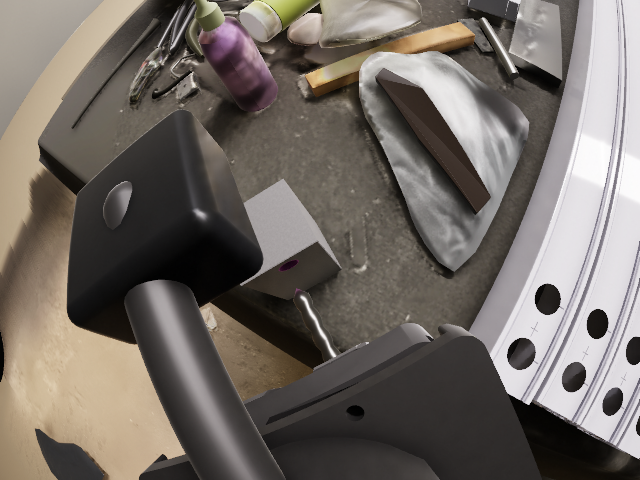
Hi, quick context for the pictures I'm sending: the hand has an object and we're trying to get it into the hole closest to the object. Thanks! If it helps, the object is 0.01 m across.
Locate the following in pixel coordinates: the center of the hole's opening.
(288,265)
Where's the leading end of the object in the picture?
(296,288)
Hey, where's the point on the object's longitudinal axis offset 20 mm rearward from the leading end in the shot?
(312,319)
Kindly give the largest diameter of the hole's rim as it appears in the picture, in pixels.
20
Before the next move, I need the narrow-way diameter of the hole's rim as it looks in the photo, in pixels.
7
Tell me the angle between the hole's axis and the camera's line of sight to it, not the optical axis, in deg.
71
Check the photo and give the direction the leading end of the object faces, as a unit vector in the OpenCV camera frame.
[-0.46, -0.81, 0.36]
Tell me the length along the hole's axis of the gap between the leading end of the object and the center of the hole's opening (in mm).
13.9
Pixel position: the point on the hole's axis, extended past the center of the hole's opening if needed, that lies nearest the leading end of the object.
(299,286)
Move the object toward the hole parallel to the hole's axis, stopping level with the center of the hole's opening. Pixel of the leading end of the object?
(285,267)
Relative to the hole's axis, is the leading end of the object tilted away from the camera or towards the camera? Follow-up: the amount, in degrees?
1° away
